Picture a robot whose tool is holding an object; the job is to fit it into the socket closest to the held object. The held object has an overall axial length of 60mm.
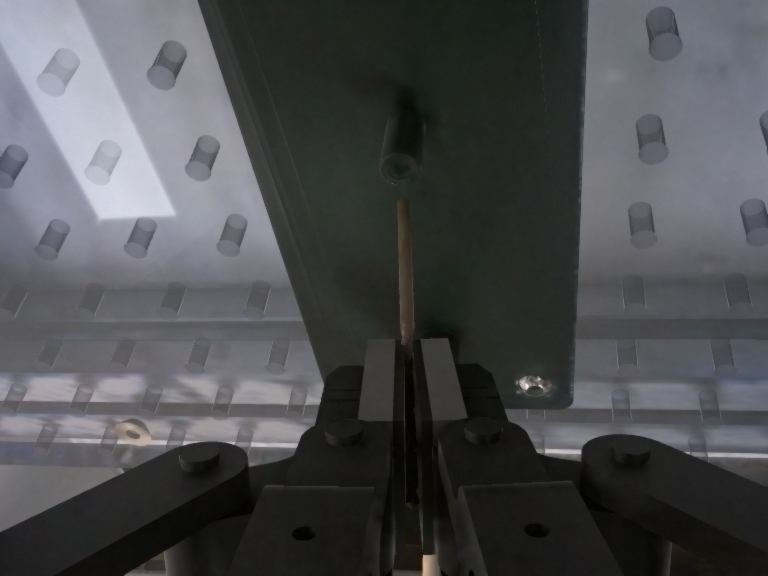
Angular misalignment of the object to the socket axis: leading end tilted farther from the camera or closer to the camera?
Closer
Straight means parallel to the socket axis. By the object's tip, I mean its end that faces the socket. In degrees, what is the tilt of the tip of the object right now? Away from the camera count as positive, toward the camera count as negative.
-12°
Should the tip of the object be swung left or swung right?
It should be swung right.
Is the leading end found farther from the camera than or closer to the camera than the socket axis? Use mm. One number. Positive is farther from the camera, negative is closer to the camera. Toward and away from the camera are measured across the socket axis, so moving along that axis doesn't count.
6.2
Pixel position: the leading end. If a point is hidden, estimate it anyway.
[403, 201]
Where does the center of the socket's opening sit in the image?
[399, 170]
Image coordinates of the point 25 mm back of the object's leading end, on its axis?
[406, 315]
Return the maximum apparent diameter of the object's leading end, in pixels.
13
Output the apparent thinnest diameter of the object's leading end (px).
7
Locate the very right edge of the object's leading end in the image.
[410, 201]
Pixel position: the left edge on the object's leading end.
[397, 201]
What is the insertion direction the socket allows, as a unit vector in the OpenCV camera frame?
[0.11, -0.74, 0.66]
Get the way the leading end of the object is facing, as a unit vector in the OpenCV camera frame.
[-0.01, -0.87, 0.48]
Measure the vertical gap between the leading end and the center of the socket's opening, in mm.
1.7
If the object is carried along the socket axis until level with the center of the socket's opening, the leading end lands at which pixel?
[404, 195]
